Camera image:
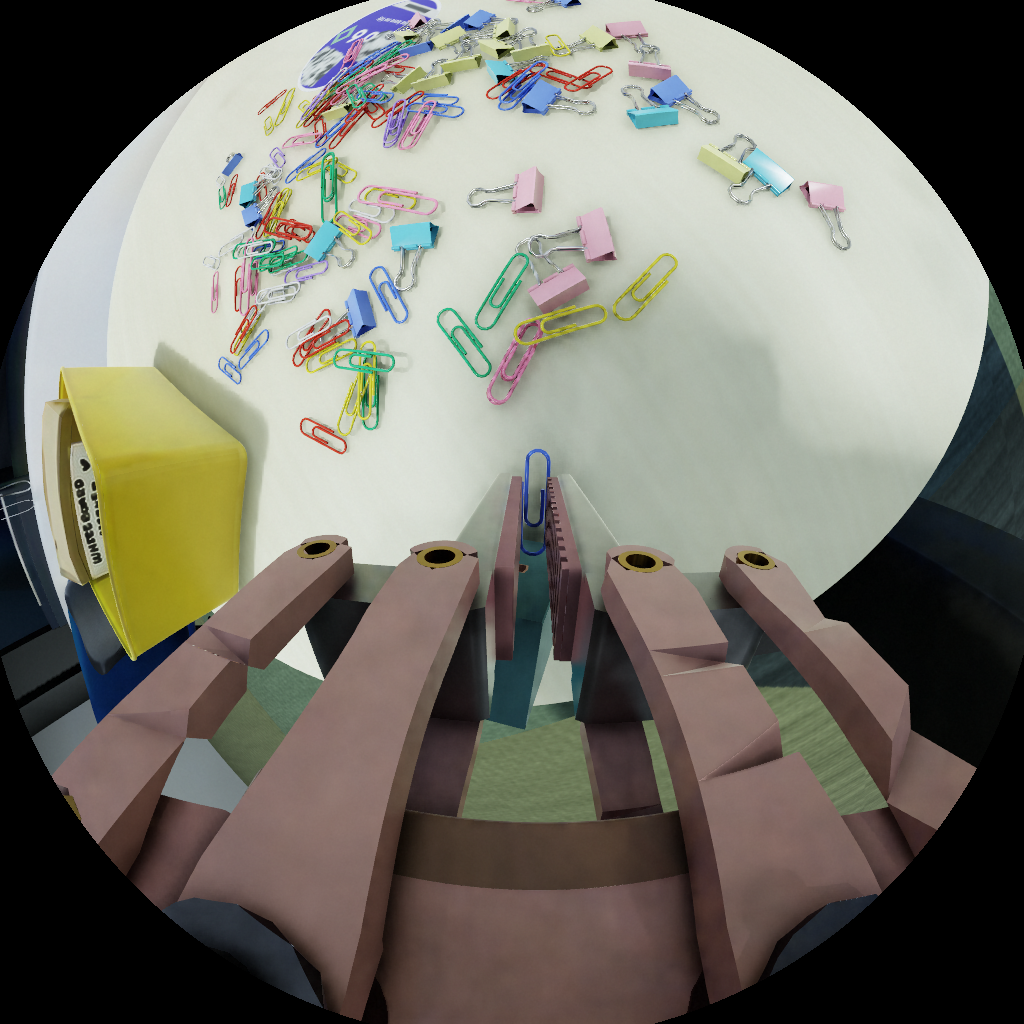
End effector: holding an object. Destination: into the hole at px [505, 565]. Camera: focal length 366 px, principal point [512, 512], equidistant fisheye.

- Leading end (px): [532, 555]
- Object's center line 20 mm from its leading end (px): [534, 493]
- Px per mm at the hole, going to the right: 3.1
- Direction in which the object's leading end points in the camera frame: [-0.01, 0.96, 0.28]
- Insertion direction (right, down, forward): [-0.09, 0.96, 0.27]
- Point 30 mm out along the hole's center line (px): [514, 472]
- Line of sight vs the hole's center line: 66°
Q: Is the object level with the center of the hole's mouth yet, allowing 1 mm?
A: No
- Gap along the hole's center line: 4.1 mm
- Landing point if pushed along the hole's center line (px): [531, 567]
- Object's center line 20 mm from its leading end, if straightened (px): [539, 494]
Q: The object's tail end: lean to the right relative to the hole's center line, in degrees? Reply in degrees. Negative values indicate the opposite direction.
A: -4
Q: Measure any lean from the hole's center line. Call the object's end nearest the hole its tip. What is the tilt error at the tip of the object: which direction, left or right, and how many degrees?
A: Right, 4°
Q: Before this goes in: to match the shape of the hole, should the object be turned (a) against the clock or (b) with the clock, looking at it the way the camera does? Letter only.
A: b
